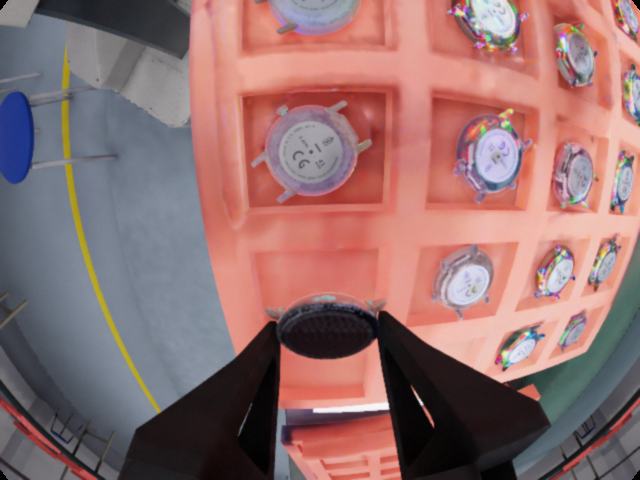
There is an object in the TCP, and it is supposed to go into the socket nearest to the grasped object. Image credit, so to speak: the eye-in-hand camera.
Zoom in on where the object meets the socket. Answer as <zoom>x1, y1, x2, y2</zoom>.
<zoom>180, 130, 470, 420</zoom>
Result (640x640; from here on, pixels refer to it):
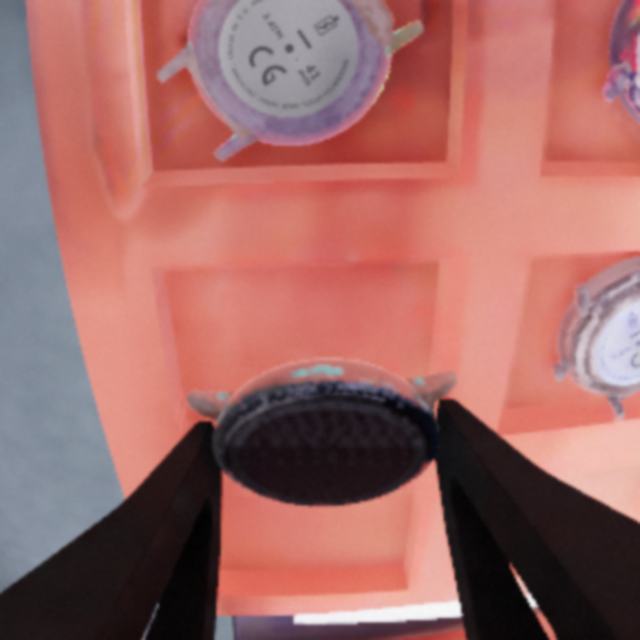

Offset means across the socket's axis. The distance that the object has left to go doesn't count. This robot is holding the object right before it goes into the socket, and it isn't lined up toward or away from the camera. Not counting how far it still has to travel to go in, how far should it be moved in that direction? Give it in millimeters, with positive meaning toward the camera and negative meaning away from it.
-6.9 mm

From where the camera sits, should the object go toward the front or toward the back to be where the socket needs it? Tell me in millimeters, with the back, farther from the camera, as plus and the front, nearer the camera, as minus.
+6.9 mm

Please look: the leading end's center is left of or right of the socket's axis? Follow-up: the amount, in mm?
Right, 4.4 mm

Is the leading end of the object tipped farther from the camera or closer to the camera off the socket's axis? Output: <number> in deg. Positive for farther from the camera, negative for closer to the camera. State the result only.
-14

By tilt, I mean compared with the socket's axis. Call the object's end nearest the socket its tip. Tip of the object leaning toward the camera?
Yes

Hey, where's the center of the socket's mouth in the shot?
(303, 365)

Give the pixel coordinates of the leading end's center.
(325, 413)

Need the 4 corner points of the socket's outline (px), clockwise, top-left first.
(148, 265), (452, 256), (433, 442), (181, 448)

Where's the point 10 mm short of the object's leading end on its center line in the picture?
(326, 455)

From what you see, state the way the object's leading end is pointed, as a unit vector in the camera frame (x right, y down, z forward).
[-0.01, -0.60, 0.80]

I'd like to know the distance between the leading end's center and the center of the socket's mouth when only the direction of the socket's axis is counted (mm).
26.7 mm

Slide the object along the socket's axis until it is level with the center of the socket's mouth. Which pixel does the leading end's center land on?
(321, 341)

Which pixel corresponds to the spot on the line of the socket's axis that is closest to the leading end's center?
(303, 439)
